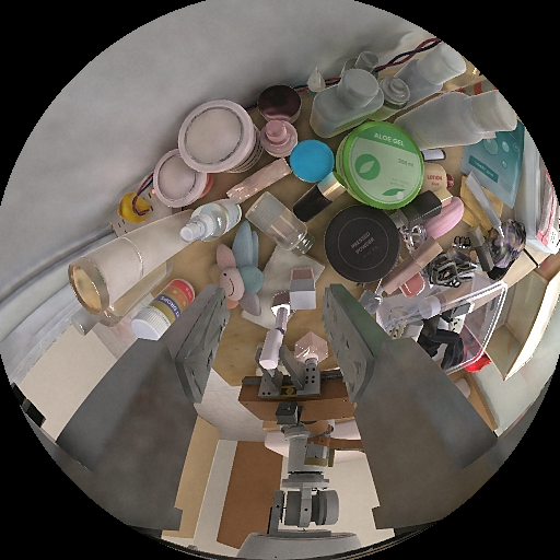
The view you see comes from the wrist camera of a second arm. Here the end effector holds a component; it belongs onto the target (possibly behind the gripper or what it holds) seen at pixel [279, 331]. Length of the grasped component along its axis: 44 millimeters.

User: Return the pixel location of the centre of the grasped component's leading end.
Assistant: (275, 334)
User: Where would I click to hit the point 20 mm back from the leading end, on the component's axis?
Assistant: (272, 347)
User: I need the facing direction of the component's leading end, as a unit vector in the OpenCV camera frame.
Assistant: [0.15, -0.49, 0.86]
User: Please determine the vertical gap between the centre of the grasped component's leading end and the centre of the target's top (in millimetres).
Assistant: 3
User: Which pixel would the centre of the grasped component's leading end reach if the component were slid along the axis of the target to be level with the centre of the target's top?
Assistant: (275, 332)
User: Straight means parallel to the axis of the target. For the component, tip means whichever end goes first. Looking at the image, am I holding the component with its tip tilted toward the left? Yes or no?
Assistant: No
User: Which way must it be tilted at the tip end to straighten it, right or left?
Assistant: left
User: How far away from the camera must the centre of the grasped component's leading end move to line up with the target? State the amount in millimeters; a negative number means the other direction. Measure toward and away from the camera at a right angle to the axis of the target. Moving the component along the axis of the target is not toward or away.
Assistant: -3
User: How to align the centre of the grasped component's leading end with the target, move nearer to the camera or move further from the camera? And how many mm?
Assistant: 3 mm nearer
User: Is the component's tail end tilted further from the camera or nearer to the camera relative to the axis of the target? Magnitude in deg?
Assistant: 2 degrees further
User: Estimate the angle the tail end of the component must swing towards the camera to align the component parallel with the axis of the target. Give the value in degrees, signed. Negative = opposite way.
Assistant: +2
